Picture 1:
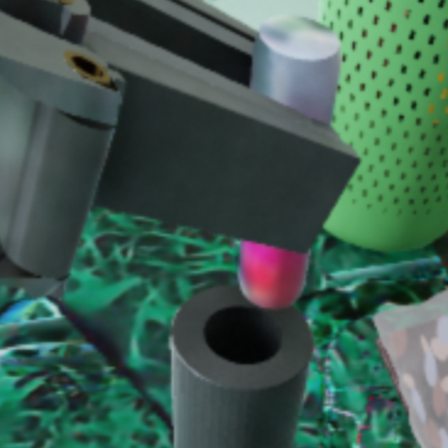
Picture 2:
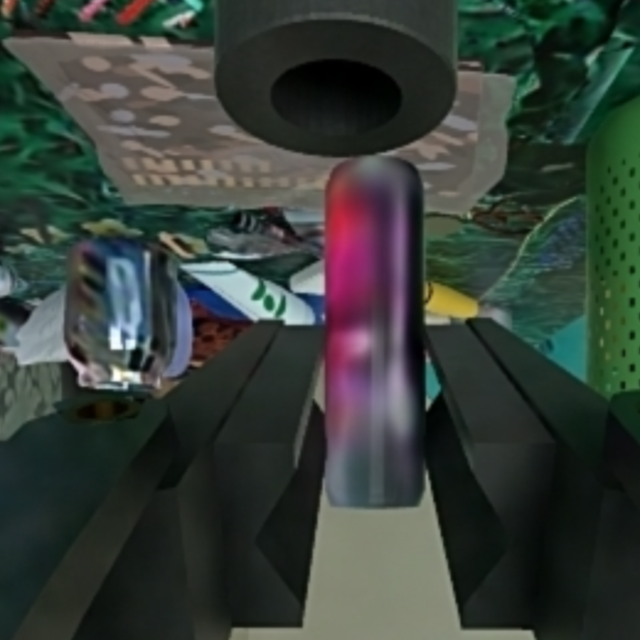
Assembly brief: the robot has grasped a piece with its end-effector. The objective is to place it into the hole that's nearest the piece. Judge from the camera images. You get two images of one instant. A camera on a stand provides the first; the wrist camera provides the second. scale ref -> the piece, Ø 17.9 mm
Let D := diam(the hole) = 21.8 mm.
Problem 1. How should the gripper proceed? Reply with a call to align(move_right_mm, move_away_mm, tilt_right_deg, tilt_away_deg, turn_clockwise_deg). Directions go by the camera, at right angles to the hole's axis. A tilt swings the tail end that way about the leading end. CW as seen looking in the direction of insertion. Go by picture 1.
align(-6.0, -9.8, 0, 0, 0)
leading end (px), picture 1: [270, 288]
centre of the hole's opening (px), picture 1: [243, 334]
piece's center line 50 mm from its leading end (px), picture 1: [293, 87]
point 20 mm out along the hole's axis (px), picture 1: [249, 272]
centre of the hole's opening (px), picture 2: [336, 101]
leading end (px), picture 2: [374, 176]
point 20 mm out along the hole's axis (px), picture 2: [335, 220]
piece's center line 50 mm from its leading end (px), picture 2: [374, 454]
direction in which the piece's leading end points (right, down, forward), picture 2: [0.00, -1.00, 0.04]
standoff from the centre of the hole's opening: 8 mm
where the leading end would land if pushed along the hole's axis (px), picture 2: [374, 131]
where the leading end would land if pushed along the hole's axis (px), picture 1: [267, 312]
